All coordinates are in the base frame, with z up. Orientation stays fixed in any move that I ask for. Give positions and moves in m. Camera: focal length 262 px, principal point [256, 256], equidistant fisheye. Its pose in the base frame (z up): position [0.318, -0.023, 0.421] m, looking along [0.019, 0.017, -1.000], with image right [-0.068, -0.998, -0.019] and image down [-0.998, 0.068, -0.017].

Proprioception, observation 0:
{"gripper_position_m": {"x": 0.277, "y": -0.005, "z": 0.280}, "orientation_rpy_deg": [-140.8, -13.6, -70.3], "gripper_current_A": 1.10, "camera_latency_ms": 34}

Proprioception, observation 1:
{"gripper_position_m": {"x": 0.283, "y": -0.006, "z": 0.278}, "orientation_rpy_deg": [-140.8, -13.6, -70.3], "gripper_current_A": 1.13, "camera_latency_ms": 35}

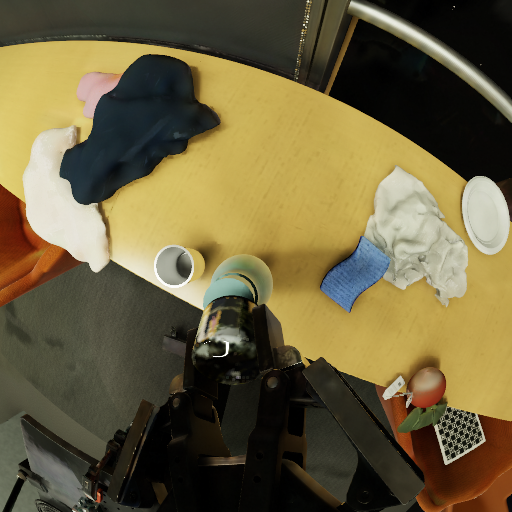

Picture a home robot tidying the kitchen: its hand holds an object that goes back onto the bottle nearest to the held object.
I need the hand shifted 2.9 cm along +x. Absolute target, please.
{"x": 0.312, "y": -0.006, "z": 0.278}
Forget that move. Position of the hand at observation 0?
{"x": 0.277, "y": -0.005, "z": 0.280}
